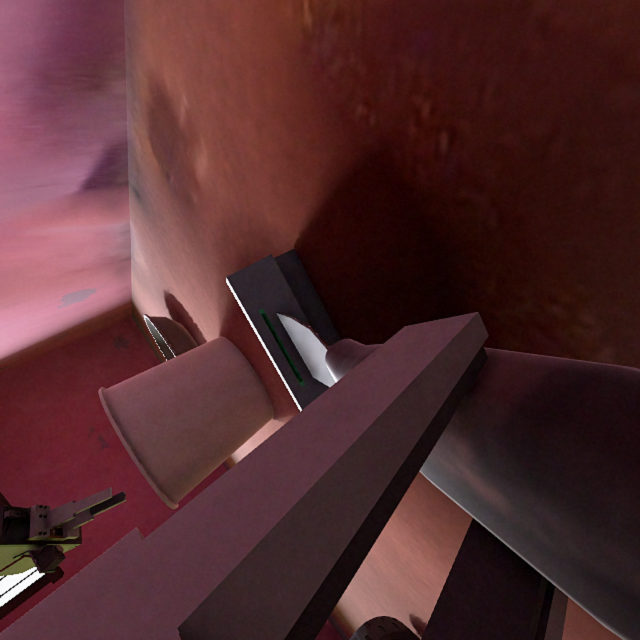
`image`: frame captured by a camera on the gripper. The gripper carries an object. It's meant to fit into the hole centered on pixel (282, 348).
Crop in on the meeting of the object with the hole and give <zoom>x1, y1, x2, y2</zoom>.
<zoom>240, 280, 370, 410</zoom>
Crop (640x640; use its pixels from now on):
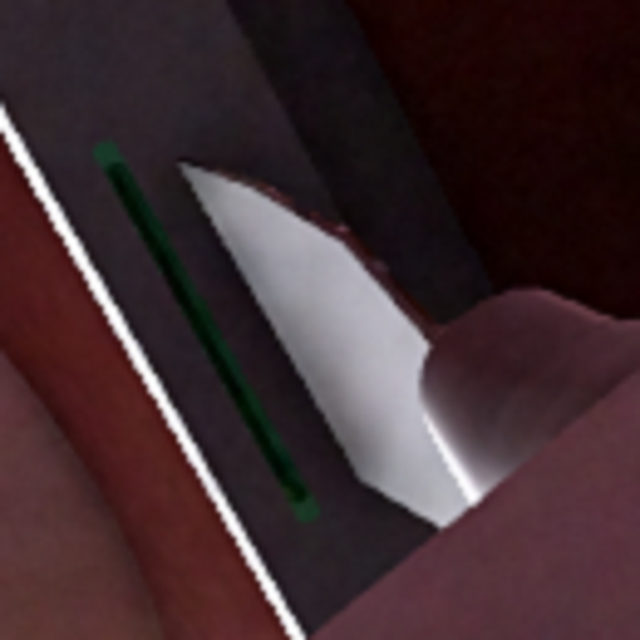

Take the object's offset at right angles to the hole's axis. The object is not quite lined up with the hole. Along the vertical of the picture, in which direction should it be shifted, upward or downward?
Downward

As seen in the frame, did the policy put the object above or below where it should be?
Above

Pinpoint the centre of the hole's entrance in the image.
(209, 336)

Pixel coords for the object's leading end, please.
(274, 322)

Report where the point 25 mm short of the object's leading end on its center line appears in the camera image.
(319, 343)

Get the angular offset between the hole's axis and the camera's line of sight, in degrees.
12

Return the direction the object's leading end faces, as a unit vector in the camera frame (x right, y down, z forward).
[-0.28, -0.02, 0.96]

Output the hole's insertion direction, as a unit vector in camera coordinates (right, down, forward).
[-0.28, -0.03, 0.96]

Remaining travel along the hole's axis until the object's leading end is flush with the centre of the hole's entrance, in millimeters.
Unclear when looking along the axis: about 0 to 9 mm. A look from the side would help.

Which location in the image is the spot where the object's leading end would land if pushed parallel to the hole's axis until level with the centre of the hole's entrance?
(272, 320)
